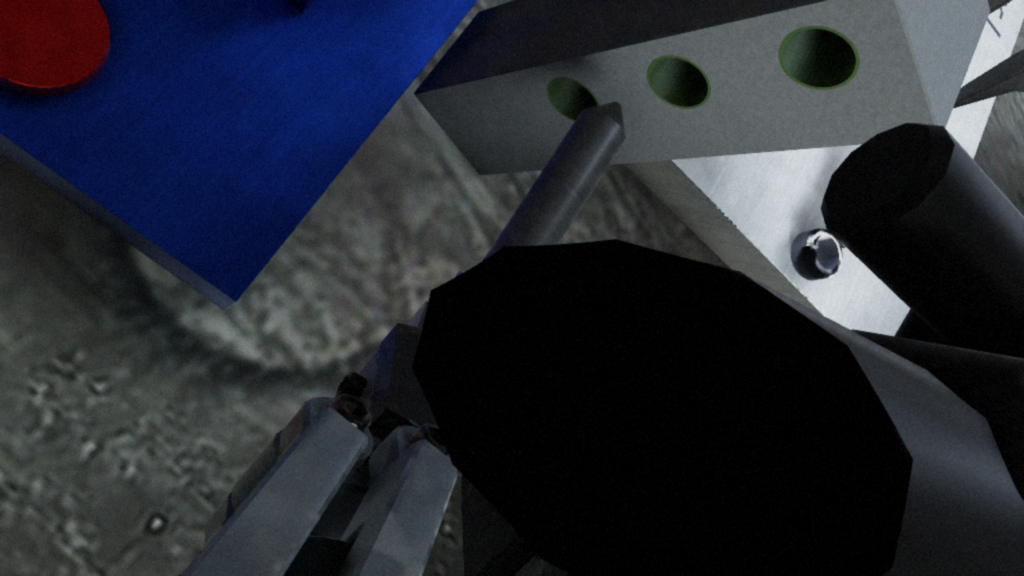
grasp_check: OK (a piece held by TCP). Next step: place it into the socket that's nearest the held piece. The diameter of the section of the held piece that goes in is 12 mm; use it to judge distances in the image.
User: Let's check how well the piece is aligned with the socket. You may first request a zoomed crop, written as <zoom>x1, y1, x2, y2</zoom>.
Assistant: <zoom>490, 0, 840, 350</zoom>
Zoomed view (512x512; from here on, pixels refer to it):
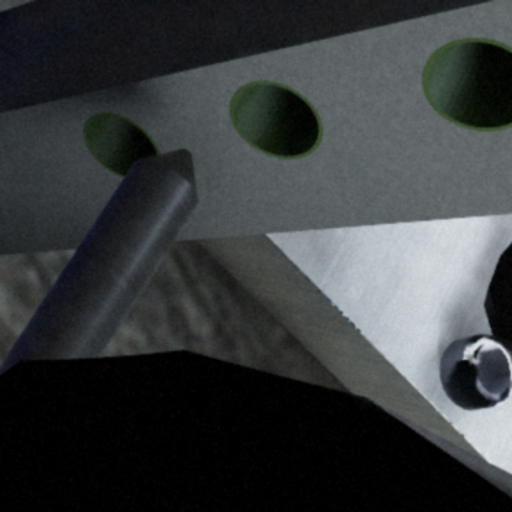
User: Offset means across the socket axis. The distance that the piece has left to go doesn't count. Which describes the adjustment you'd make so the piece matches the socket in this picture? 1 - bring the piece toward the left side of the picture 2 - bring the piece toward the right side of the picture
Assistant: 2
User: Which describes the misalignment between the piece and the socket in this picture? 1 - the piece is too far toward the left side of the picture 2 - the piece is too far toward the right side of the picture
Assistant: 1
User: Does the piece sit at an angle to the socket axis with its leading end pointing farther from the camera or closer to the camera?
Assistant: Closer
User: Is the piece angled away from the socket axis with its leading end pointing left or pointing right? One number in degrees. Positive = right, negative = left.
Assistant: +0.9
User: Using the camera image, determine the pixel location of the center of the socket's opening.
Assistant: (275, 121)
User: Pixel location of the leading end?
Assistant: (186, 152)
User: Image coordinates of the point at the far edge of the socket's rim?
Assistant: (258, 147)
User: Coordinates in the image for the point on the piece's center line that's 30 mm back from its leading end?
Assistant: (86, 306)
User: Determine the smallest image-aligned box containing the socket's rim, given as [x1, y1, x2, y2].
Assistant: [233, 84, 318, 156]
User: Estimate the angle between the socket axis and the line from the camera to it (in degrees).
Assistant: 47.9 degrees
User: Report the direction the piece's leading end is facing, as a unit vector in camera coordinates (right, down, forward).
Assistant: [0.54, -0.83, 0.17]
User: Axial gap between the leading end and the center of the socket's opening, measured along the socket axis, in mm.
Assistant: 13.0 mm
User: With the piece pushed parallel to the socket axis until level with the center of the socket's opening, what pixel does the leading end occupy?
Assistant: (221, 98)
